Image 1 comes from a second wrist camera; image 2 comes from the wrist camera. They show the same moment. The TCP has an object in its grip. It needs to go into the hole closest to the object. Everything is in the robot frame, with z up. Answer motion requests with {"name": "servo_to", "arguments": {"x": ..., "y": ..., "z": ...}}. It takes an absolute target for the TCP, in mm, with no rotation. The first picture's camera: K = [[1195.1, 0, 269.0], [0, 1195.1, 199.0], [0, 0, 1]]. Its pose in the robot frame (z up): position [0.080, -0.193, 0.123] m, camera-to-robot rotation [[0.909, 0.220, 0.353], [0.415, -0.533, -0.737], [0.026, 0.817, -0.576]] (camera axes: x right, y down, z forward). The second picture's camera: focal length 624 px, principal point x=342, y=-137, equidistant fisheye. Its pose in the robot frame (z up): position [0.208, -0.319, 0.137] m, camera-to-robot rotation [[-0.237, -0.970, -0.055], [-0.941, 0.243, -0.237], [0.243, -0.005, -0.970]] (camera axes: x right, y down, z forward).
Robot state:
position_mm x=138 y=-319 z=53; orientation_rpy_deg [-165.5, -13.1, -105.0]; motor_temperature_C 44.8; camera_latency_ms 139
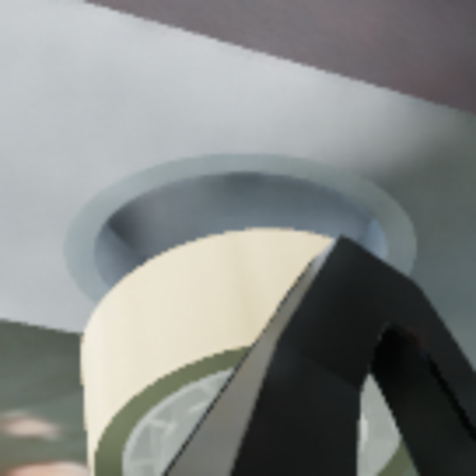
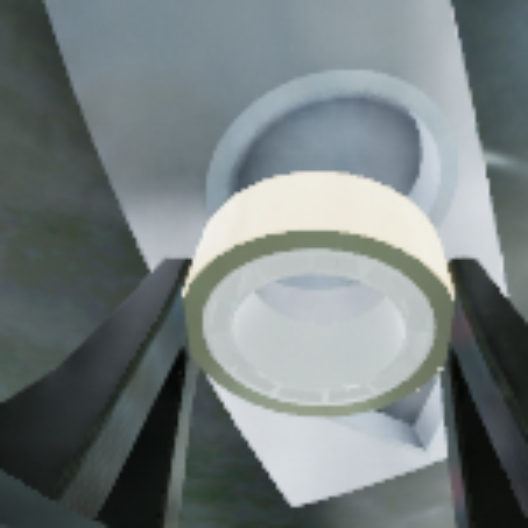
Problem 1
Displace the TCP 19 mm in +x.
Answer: {"name": "servo_to", "arguments": {"x": 157, "y": -319, "z": 53}}
